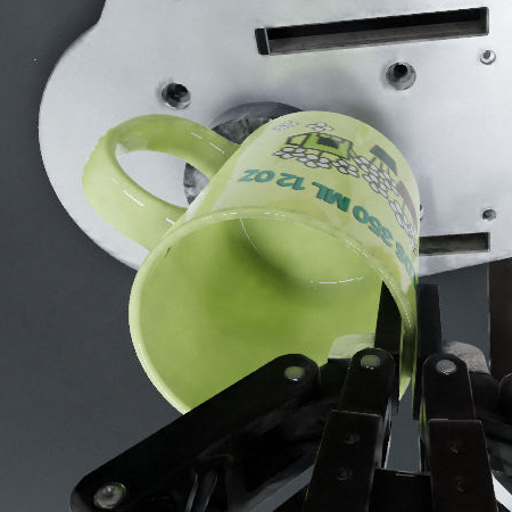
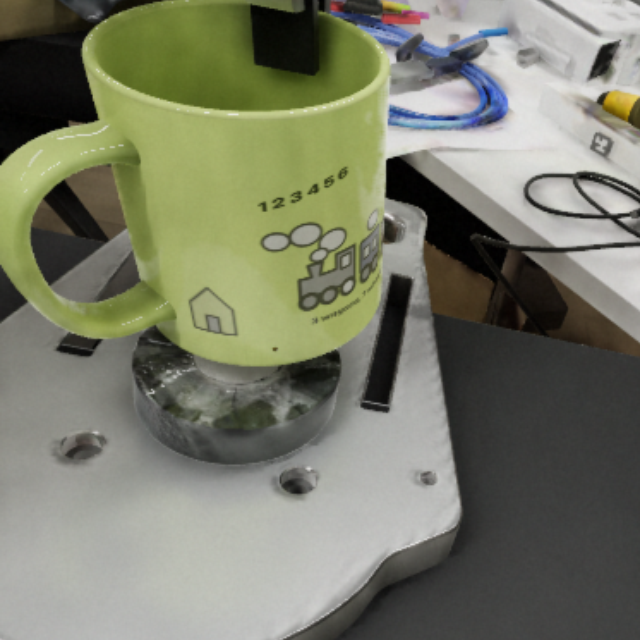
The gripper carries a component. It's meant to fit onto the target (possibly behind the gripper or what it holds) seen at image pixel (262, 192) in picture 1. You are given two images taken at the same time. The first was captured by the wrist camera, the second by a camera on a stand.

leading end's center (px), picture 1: (321, 203)
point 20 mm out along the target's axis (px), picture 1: (255, 217)
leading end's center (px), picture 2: (270, 292)
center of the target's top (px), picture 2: (243, 355)
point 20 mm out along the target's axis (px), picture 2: (246, 313)
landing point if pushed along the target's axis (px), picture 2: (268, 313)
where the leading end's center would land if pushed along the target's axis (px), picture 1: (323, 191)
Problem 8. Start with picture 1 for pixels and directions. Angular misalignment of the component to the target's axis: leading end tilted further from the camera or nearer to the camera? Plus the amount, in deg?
further, 6°
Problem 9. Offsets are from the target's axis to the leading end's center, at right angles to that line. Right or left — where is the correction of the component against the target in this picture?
Left
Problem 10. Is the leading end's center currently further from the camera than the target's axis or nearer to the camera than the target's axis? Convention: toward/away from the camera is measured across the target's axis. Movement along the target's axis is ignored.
nearer
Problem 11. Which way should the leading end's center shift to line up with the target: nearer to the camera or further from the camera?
further
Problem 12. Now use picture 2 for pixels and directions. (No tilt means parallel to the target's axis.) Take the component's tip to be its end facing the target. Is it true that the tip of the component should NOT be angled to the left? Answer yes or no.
no
